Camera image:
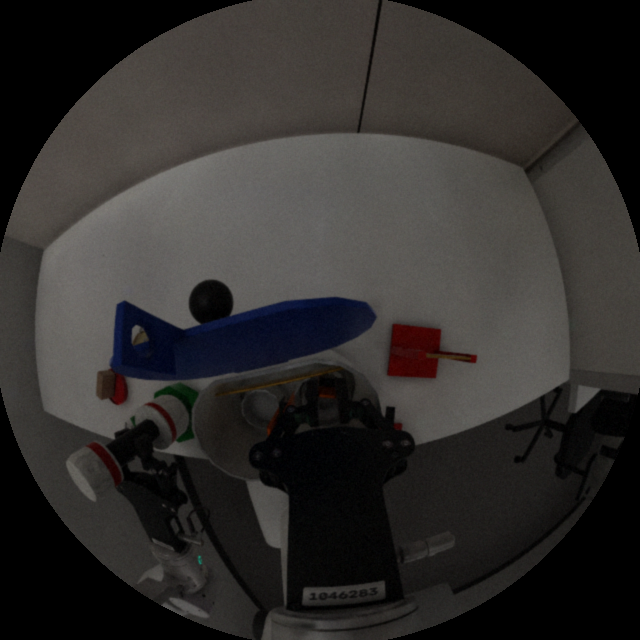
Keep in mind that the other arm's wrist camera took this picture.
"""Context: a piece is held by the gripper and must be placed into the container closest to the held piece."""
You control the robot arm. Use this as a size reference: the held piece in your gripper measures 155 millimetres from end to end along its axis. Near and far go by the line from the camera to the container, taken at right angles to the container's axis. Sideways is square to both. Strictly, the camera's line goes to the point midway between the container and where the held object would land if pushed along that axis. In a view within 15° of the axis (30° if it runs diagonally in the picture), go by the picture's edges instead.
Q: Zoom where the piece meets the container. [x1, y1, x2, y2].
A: [50, 290, 240, 480]
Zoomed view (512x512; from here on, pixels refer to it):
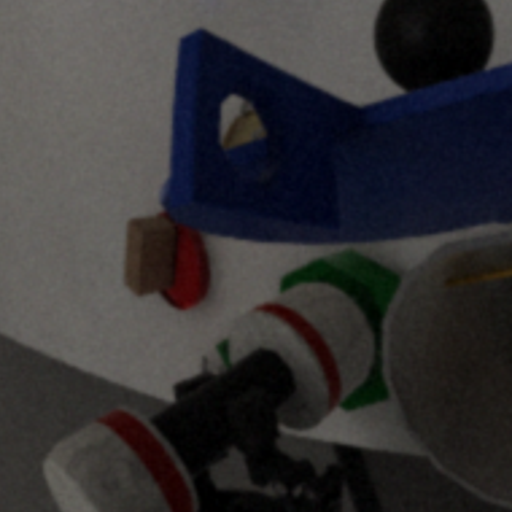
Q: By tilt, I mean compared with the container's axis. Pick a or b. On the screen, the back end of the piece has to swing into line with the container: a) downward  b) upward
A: b
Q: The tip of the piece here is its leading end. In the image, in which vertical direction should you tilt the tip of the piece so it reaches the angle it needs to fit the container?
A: Down
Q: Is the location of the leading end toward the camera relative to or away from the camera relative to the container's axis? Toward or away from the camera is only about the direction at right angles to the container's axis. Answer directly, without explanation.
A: toward
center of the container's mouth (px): (331, 337)
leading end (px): (331, 332)
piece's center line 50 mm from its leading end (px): (268, 378)
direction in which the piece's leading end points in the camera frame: [-0.03, -0.03, 1.00]
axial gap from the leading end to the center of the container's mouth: 19.1 mm
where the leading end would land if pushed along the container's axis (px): (353, 320)
